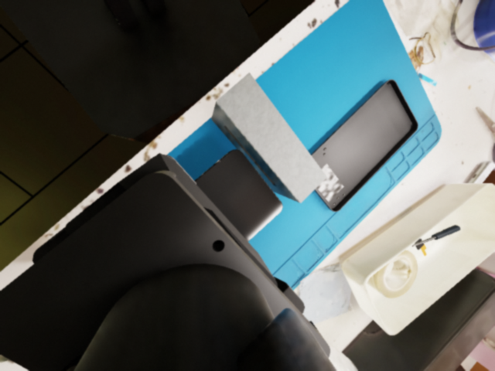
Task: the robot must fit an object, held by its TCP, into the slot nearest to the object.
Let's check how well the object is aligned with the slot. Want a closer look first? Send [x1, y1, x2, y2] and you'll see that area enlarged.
[170, 110, 340, 280]
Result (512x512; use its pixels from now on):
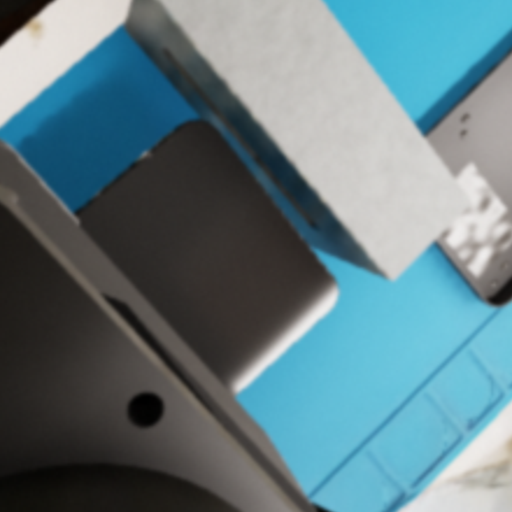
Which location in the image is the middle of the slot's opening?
(244, 144)
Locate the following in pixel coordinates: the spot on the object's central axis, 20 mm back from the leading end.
(222, 251)
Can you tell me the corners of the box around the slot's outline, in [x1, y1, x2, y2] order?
[161, 46, 322, 232]
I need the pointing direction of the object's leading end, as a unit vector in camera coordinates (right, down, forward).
[0.75, -0.65, 0.09]
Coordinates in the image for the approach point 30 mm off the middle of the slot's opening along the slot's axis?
(168, 214)
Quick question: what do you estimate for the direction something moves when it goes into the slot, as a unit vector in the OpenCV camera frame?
[0.72, -0.68, 0.09]
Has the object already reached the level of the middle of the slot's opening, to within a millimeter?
No
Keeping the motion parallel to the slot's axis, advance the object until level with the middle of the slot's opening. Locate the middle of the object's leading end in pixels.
(290, 190)
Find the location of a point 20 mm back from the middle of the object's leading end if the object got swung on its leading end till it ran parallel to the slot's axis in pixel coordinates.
(224, 253)
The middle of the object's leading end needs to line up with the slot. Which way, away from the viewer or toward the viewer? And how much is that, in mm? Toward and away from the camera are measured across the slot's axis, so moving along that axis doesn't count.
Can't tell exactly from this view: somewhere between 1.0 mm away and 15.0 mm away. A closer look or another angle would help.
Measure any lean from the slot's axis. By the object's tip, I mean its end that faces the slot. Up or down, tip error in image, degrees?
Down 2°
